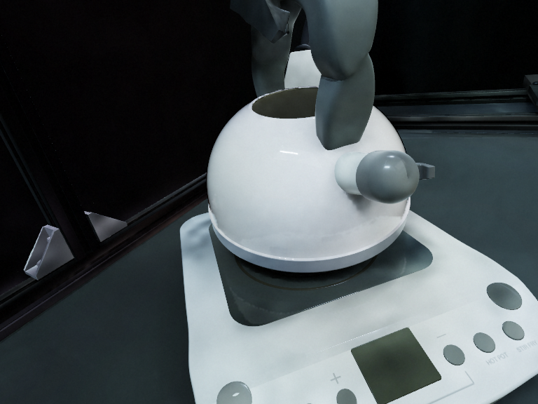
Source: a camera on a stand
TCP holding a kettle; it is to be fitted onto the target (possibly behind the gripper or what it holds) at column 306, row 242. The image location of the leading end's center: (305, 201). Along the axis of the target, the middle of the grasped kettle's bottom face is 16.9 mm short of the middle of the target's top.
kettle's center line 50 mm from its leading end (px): (301, 130)
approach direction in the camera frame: [0.14, 0.88, 0.45]
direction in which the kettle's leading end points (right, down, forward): [0.11, 0.82, 0.57]
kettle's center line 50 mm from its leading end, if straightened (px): (297, 127)
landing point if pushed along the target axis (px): (307, 223)
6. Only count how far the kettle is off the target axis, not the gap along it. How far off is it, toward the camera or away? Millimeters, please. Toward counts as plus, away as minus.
-22 mm
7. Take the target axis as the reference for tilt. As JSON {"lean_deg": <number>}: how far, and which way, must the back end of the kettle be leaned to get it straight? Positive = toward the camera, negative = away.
{"lean_deg": -7}
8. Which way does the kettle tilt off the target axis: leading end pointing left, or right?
left
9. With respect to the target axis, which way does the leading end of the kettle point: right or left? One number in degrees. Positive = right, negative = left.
-2
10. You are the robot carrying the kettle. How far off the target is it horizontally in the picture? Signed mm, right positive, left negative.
+2 mm
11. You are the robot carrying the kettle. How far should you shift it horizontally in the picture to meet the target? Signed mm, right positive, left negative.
-2 mm
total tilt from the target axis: 8 degrees
